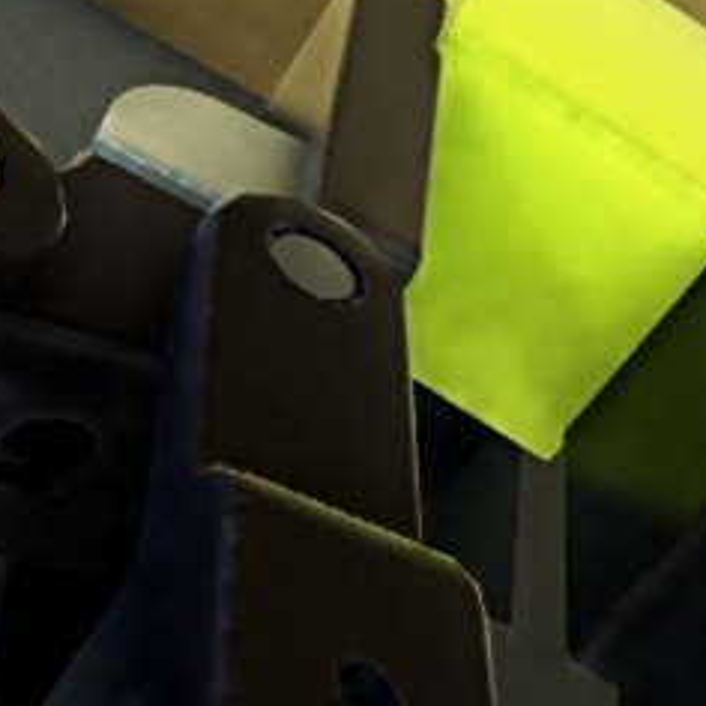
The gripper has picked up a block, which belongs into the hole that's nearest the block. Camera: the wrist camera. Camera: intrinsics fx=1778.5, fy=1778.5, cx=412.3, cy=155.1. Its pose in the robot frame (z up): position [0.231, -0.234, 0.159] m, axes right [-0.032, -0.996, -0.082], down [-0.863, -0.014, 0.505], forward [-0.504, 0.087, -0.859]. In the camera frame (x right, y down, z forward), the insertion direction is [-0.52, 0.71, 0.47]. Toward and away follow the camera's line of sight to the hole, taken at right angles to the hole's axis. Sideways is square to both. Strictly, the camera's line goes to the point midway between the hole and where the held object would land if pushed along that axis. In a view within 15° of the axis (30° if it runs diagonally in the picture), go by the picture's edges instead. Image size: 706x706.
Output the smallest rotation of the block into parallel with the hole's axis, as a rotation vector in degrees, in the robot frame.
[1, 2, -1]
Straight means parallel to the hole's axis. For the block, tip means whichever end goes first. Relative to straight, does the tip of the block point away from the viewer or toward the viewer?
away
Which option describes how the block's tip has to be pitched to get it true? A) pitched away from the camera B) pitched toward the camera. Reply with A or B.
B
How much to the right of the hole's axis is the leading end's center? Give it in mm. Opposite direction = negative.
-2.2
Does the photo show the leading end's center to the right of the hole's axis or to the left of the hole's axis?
Left
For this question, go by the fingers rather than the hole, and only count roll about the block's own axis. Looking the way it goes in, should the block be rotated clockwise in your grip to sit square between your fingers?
No
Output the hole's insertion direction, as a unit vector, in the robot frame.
[-0.84, 0.55, 0.00]
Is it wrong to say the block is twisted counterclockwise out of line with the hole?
Yes
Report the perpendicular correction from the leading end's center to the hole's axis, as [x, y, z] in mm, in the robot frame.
[-1.2, -1.8, 0.4]
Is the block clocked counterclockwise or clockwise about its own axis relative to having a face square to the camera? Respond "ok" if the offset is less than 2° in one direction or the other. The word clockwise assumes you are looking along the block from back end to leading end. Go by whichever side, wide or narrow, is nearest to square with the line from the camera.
Counterclockwise
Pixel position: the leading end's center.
(439, 287)
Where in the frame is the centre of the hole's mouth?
(369, 420)
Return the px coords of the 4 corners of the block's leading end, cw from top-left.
(344, 130), (587, 285), (547, 465), (264, 289)
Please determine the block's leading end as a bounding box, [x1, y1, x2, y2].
[264, 130, 587, 465]
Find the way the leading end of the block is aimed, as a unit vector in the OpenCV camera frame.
[-0.51, 0.70, 0.51]
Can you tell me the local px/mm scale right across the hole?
11.8
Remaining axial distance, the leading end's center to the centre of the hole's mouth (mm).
14.8 mm
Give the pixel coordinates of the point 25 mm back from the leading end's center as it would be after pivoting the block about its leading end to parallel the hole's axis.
(615, 59)
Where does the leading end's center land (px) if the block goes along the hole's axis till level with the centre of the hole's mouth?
(348, 405)
